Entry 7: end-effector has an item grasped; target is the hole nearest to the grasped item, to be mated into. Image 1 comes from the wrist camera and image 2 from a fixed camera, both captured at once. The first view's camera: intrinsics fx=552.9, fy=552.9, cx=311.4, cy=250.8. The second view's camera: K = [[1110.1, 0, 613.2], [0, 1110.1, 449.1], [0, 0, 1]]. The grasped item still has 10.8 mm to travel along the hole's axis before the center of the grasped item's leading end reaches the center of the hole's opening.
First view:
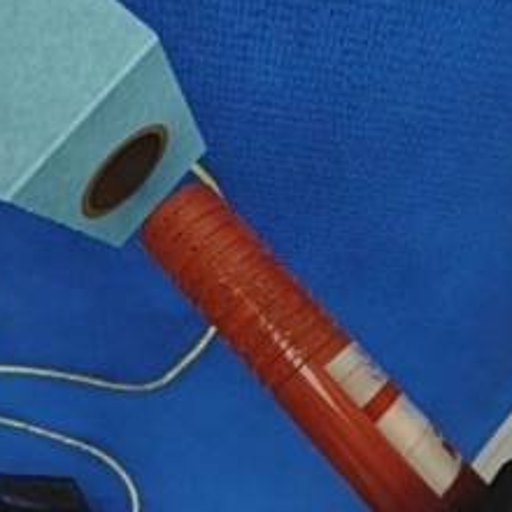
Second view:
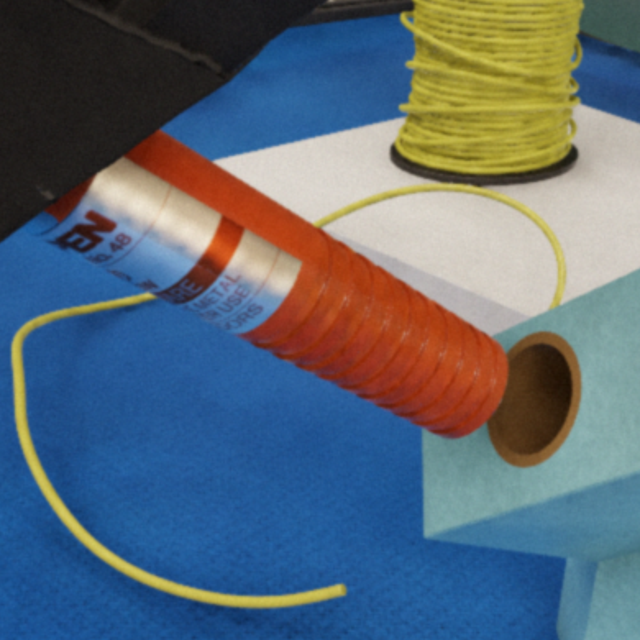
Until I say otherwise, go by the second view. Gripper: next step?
Tilt the item's back end 11° down in the image and 4° away from the camera, pivoting on its leading end. Shift the item 0.1 cm up in the image and 0.2 cm toward the camera. Then push it straight in.
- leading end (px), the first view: (174, 213)
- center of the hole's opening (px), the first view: (126, 172)
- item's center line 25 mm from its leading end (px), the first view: (264, 313)
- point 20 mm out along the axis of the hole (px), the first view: (211, 242)
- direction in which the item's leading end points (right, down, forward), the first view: [-0.67, -0.72, 0.18]
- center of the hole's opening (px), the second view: (532, 399)
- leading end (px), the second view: (468, 388)
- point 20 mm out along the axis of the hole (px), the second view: (430, 371)
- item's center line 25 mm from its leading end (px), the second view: (344, 318)
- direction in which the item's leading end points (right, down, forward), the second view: [0.57, 0.33, 0.75]
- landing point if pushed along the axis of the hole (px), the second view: (521, 402)
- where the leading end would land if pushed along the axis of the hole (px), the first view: (130, 176)
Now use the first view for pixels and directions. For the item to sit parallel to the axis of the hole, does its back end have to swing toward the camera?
no
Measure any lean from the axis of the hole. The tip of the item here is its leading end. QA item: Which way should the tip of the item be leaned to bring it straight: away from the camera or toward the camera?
The tip should be leaned 8° toward the camera.
